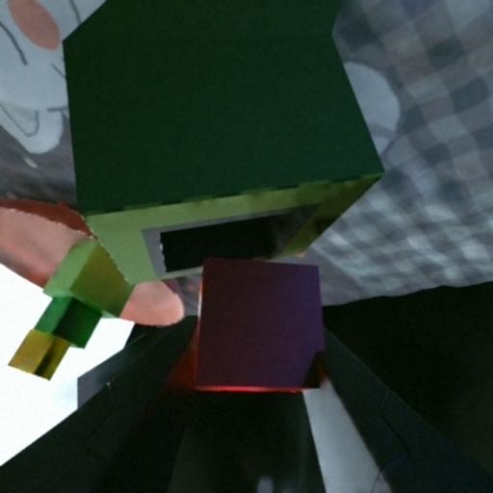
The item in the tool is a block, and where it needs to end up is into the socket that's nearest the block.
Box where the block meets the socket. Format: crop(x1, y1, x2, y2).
crop(120, 140, 420, 440)
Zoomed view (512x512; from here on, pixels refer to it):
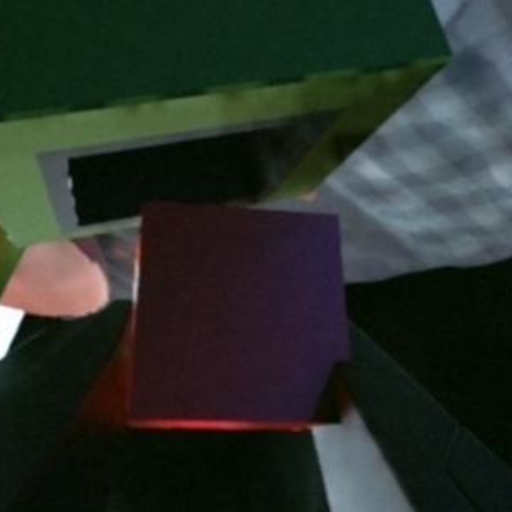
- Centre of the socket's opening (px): [182, 180]
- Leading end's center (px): [225, 238]
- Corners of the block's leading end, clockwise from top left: [142, 199], [339, 214], [286, 267], [135, 258]
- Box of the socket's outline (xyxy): [64, 120, 317, 227]
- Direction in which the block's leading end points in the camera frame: [0.01, -0.91, 0.41]
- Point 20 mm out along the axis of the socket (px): [212, 312]
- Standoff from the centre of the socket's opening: 7.3 mm
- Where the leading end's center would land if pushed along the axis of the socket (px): [216, 199]
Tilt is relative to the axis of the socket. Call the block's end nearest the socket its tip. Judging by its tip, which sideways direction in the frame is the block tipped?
Right
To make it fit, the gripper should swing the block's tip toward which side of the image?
Left
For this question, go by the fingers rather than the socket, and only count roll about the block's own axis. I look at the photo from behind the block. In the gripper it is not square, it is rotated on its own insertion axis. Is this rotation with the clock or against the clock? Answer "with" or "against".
with
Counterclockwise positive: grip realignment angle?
+10°
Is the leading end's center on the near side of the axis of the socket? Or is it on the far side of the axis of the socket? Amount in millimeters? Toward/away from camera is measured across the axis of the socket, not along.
15.0 mm to the far side
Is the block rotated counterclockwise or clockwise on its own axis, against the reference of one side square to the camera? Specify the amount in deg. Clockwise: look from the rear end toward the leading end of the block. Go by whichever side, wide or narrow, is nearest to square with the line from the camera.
10° clockwise
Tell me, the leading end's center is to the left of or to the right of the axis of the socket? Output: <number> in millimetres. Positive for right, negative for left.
4.7
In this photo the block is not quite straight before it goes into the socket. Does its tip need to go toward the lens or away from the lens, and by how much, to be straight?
Toward the lens, 8°
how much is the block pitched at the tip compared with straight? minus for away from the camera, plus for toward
-8°
